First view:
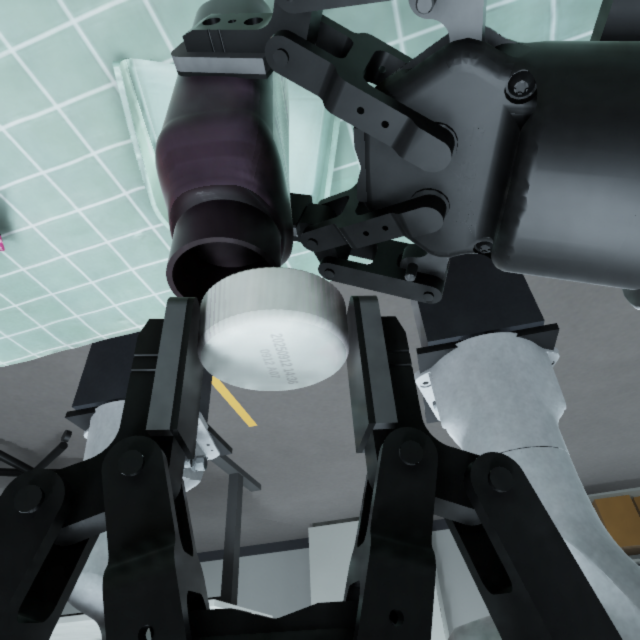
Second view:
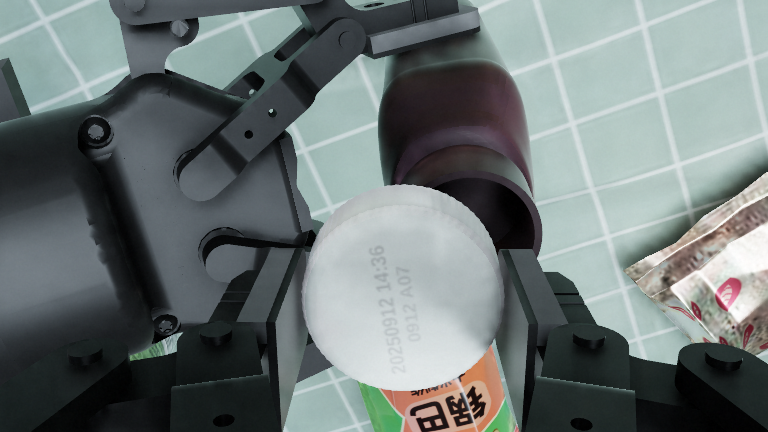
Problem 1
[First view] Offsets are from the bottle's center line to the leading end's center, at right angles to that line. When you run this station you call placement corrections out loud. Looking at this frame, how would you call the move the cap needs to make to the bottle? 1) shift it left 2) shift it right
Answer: 1

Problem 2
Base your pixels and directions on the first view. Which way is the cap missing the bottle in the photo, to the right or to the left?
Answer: It's missing it to the right.

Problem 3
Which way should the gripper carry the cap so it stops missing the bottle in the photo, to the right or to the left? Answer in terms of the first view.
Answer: It should carry it to the left.

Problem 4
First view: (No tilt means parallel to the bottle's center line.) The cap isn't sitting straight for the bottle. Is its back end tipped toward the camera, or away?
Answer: Away

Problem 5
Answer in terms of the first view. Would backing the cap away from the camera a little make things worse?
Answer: No
